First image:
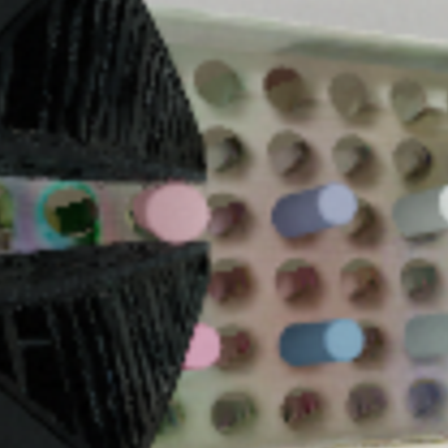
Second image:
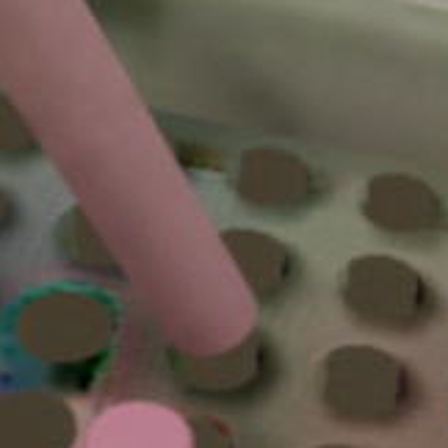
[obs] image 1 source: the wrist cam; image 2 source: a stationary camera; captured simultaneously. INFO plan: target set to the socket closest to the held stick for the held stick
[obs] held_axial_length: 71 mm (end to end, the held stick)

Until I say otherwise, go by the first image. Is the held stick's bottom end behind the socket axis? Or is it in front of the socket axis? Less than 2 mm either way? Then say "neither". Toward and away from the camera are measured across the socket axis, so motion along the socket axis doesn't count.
neither
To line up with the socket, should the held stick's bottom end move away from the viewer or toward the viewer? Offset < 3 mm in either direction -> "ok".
ok
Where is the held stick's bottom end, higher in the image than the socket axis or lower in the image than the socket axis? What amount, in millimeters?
higher, 0.2 mm
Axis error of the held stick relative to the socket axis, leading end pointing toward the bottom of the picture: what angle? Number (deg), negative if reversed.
-1
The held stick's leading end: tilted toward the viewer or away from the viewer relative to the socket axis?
away
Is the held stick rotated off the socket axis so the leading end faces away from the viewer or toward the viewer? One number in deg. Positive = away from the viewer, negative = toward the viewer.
+21
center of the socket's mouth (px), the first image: (150, 213)
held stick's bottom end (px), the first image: (159, 210)
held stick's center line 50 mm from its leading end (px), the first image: (170, 212)
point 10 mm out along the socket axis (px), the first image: (173, 207)
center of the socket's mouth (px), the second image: (215, 353)
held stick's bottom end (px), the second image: (211, 318)
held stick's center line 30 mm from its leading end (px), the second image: (66, 82)
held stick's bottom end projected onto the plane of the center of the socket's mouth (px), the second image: (211, 352)
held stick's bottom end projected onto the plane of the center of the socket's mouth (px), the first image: (148, 213)
